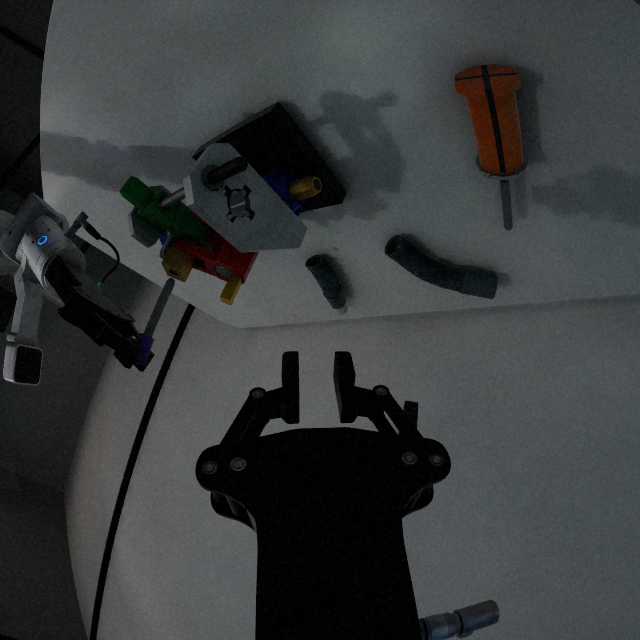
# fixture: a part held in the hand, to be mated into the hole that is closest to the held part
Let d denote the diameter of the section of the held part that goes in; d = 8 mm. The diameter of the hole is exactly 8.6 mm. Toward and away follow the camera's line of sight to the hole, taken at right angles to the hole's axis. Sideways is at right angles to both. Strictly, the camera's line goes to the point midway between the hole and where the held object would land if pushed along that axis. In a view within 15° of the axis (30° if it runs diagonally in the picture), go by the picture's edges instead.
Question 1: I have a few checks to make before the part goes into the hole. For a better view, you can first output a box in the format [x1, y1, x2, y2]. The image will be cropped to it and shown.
[130, 230, 230, 330]
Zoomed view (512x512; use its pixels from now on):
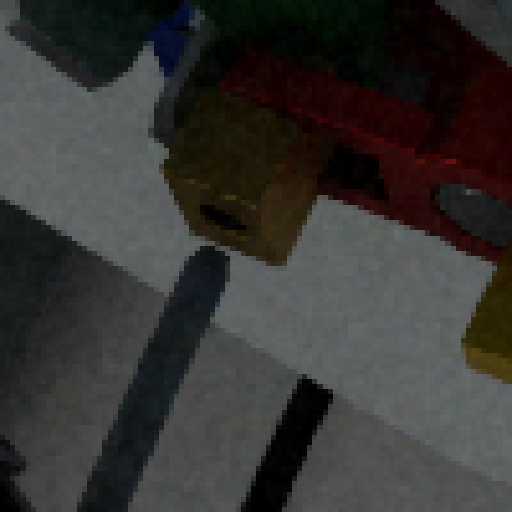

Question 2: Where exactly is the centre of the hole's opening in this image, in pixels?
(221, 220)

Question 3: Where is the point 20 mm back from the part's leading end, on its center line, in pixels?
(166, 360)

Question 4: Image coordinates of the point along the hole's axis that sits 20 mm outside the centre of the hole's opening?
(166, 329)

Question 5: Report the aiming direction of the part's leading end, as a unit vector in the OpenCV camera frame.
[0.35, -0.91, 0.21]

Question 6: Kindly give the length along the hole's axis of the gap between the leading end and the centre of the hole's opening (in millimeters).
2

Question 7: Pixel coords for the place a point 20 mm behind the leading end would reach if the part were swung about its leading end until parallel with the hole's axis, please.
(164, 356)

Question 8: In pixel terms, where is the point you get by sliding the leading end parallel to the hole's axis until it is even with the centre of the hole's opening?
(222, 240)

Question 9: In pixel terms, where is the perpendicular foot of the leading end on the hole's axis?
(216, 230)

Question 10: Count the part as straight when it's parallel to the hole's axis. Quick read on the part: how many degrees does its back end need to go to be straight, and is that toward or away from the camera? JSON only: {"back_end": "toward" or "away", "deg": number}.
{"back_end": "toward", "deg": 9}

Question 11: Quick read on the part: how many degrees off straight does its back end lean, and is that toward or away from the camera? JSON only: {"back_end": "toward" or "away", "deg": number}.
{"back_end": "away", "deg": 9}

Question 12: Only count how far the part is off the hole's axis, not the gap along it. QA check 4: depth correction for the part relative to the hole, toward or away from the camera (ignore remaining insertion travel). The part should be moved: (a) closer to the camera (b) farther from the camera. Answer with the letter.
a

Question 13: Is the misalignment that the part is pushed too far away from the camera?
Yes
